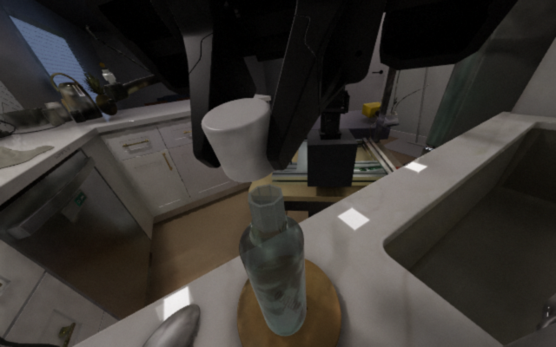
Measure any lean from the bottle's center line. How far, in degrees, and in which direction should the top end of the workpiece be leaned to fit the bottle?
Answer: 6° to the right
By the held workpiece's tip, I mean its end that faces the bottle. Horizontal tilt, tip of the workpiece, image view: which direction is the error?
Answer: Right
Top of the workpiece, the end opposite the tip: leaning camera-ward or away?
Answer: Camera-ward
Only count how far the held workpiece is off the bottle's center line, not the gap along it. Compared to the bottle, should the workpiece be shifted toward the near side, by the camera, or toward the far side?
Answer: Toward the far side, 4 mm.
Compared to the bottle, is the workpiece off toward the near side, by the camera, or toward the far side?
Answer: Toward the near side, 4 mm.
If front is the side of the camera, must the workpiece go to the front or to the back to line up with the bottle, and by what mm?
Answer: To the back, 4 mm.
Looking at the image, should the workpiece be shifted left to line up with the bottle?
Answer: No
